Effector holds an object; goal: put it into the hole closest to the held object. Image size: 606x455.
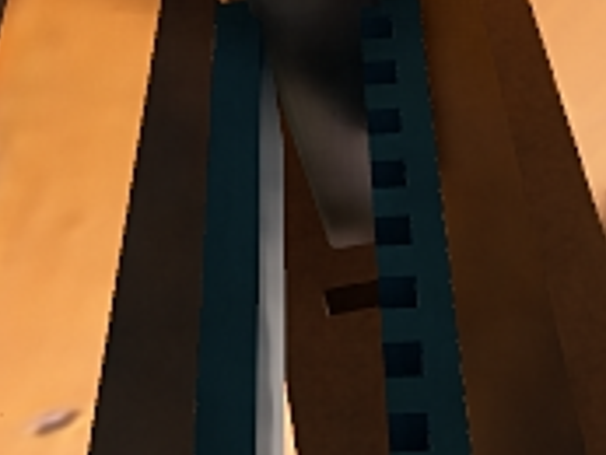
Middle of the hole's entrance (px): (371, 294)
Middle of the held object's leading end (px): (360, 238)
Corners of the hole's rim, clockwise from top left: (321, 289), (416, 272), (422, 298), (326, 316)
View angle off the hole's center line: 23°
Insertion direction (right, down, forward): [0.16, 0.57, 0.81]
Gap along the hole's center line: 18 mm
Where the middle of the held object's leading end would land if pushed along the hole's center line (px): (376, 319)
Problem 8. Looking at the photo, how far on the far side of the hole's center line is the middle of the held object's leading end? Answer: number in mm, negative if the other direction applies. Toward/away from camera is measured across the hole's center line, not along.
-3
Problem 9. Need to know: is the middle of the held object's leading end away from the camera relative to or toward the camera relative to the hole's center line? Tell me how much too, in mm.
Toward, 3 mm
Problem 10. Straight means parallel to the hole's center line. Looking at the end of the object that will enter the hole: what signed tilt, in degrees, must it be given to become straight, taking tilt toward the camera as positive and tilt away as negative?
-3°
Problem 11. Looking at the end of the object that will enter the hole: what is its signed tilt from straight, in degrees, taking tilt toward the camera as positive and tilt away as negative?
3°
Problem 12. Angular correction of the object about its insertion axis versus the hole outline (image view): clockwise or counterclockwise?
counterclockwise
